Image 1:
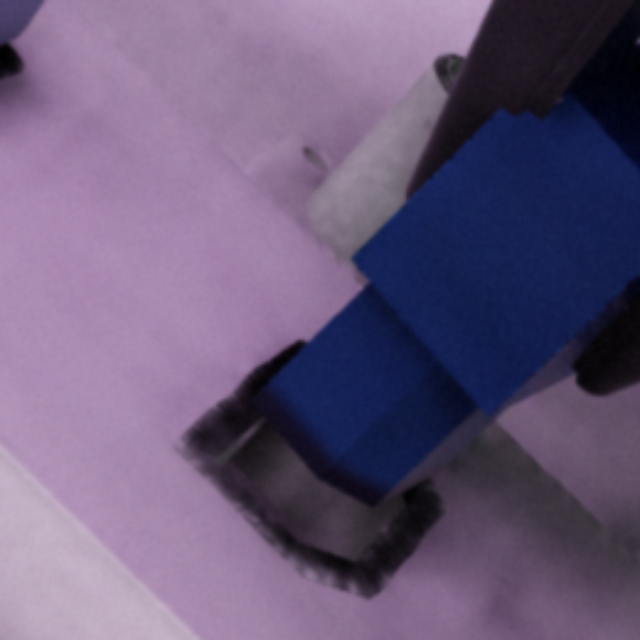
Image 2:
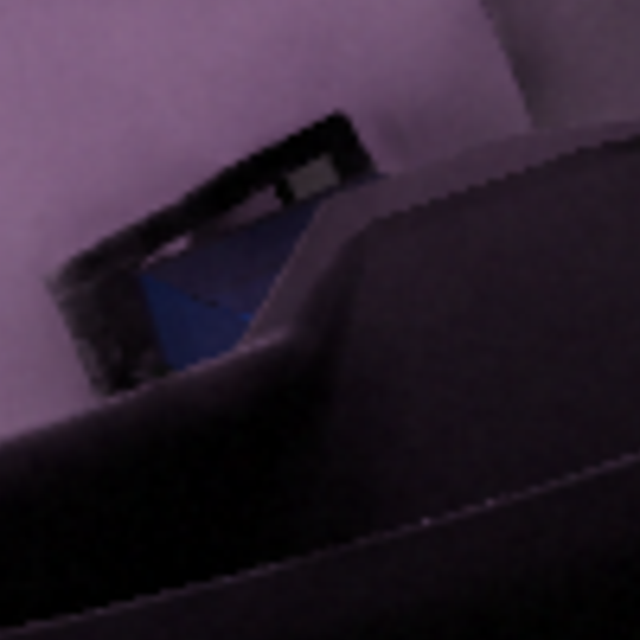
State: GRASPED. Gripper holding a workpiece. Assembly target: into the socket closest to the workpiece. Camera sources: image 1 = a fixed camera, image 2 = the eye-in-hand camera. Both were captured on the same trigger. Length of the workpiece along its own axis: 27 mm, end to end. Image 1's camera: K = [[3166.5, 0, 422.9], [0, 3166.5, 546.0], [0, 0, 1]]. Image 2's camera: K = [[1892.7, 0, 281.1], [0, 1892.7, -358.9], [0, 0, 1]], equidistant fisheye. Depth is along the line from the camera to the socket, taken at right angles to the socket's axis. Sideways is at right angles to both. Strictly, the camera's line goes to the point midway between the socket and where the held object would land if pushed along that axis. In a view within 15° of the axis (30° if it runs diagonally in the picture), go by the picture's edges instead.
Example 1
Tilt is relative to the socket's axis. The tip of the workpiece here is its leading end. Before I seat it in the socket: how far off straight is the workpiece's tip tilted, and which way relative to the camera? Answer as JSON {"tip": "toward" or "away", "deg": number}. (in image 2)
{"tip": "toward", "deg": 2}
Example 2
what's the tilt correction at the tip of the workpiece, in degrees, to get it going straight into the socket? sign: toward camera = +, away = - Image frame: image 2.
-2°
